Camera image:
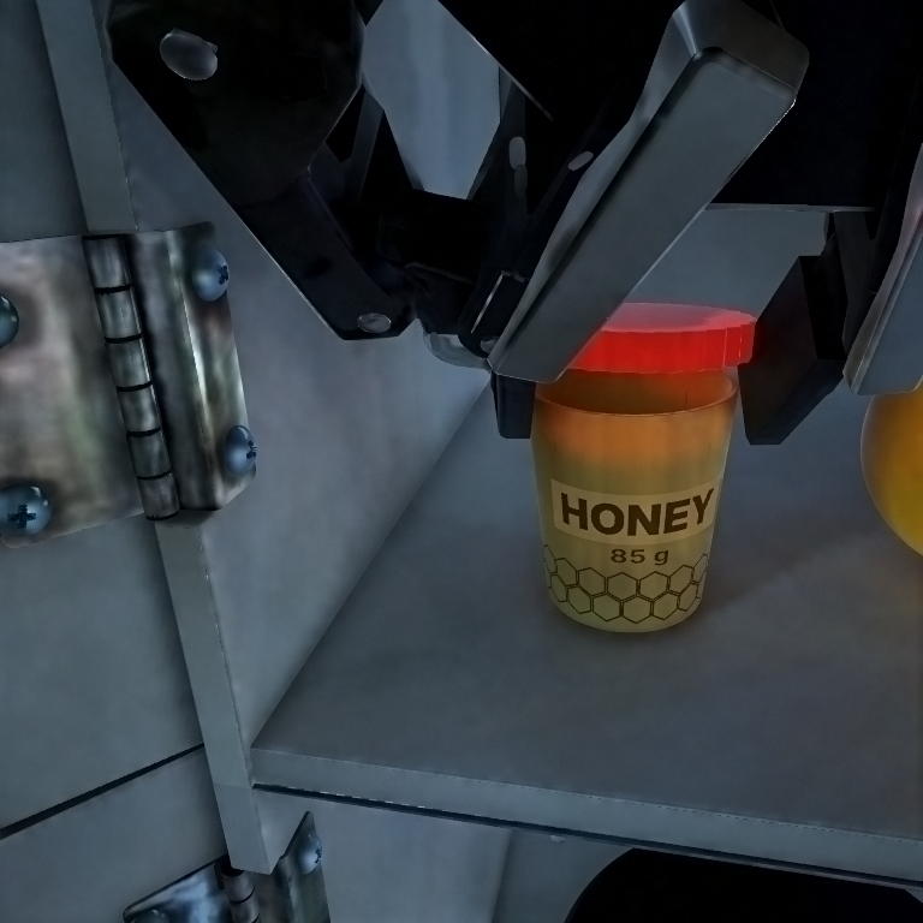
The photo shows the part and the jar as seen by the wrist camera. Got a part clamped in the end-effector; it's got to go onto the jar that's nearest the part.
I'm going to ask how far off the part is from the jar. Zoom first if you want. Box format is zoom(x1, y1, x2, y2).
zoom(390, 130, 820, 560)
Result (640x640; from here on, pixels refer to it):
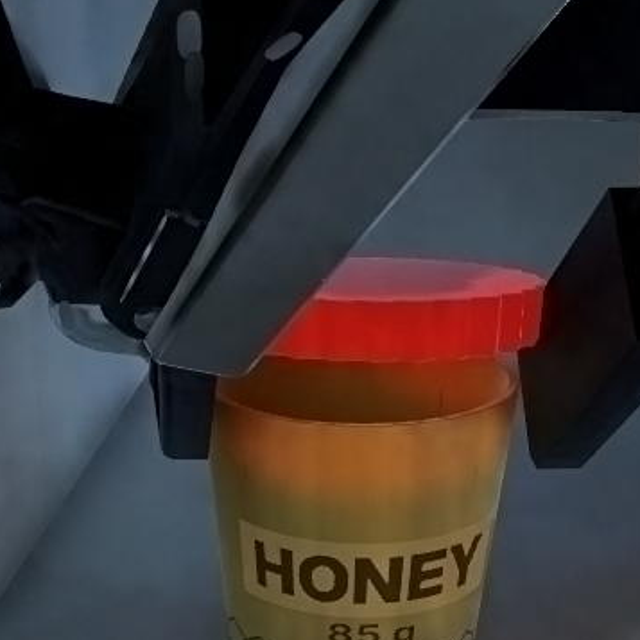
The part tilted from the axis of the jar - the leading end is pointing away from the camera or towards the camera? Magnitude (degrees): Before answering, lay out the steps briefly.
If it were straight, the part would be seen about 74° from end-on
It's seen about 80° from end-on
Its rear end leans 80 - 74 = 6° away from the camera, so its leading end points towards the camera
=> 6 degrees towards
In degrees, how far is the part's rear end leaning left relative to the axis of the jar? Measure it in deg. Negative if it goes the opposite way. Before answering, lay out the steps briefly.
Leading end at (360, 329)
10 mm back along its center line: (363, 260)
If it were straight, that would be at (362, 261)
The difference has a component of 1.4 px right
At about 7.18 px/mm, that's 1.4 / 7.18 = 0.2 mm
Its rear end leans asin(0.2 / 10) = 1° that way, so its leading end points left
=> -1
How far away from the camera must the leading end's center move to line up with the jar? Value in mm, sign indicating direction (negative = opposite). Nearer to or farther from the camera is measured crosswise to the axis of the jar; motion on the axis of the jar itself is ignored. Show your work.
Leading end at (360, 329), jar at (356, 373)
Gap along the axis ≈ 5.7 mm
Pushed straight on, it lands at (358, 367)
Its miss has a component of 5.9 px away from the camera
Scale that way ≈ 2.06 px/mm
Offset = 5.9 / 2.06 = 2.9 mm
=> -2.9
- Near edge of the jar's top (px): (354, 426)
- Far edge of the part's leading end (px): (360, 303)
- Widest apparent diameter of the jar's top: 320 px
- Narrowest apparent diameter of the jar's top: 95 px
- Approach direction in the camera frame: [0.05, 0.92, 0.39]
